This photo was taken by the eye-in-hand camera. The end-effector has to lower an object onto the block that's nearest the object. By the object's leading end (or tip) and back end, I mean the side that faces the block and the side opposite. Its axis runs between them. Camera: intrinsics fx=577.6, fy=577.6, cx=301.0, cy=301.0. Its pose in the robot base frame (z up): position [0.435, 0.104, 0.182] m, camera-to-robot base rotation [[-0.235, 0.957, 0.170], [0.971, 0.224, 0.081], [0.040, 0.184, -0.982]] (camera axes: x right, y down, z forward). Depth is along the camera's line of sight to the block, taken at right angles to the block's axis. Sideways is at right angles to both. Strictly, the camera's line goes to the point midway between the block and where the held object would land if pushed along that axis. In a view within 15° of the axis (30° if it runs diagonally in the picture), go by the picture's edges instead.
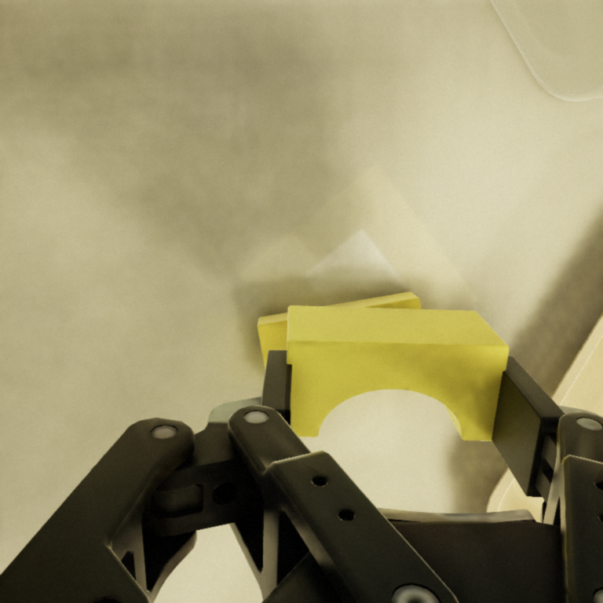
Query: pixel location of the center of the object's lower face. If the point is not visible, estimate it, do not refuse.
(379, 350)

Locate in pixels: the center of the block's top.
(344, 350)

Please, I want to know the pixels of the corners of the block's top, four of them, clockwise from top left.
(256, 325), (420, 296), (430, 374), (270, 402)

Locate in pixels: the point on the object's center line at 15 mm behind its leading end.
(386, 370)

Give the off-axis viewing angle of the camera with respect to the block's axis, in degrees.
17

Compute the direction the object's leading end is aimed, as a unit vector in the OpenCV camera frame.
[-0.02, -0.31, 0.95]

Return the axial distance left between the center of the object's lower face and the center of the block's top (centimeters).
2.4

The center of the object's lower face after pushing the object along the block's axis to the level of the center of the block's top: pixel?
(367, 332)

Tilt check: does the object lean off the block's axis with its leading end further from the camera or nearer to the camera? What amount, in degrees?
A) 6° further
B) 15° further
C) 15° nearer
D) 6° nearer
D

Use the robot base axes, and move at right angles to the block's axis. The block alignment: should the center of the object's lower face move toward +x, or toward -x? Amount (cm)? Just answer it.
0.8 cm +x

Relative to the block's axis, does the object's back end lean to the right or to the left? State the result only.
left

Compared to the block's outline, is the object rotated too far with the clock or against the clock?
with

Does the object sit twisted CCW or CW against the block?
It sits twisted 11° CW.

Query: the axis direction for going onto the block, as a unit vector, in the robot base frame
[0.00, 0.00, -1.00]

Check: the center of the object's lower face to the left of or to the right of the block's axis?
right

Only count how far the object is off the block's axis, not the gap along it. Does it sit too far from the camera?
No.

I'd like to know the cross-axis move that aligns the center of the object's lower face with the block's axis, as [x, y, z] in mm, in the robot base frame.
[8.2, -6.6, 0.0]

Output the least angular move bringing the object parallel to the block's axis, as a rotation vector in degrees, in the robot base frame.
[1, -8, 0]
